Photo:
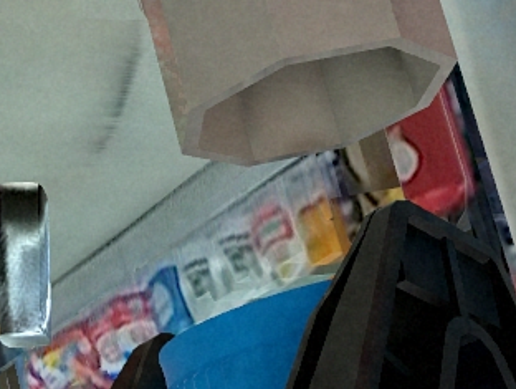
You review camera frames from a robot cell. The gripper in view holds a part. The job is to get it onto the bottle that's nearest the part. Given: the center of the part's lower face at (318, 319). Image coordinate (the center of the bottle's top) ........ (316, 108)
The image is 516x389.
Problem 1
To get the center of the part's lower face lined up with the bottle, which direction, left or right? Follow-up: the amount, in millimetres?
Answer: right, 4.9 mm
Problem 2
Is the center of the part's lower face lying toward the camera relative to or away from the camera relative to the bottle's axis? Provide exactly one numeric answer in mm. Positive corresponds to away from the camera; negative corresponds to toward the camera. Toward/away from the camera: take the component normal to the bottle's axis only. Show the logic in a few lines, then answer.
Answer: Leading end at (318, 319), bottle at (316, 108)
Gap along the axis ≈ 16.0 mm
Pushed straight on, it lands at (276, 163)
Its miss has a component of 42.4 px away from the camera
Scale that way ≈ 3.57 px/mm
Offset = 42.4 / 3.57 = 11.9 mm
Final answer: 11.9
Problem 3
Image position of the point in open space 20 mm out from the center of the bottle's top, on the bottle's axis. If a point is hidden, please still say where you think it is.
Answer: (376, 323)
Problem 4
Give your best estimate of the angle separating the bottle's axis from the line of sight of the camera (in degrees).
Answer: 70°
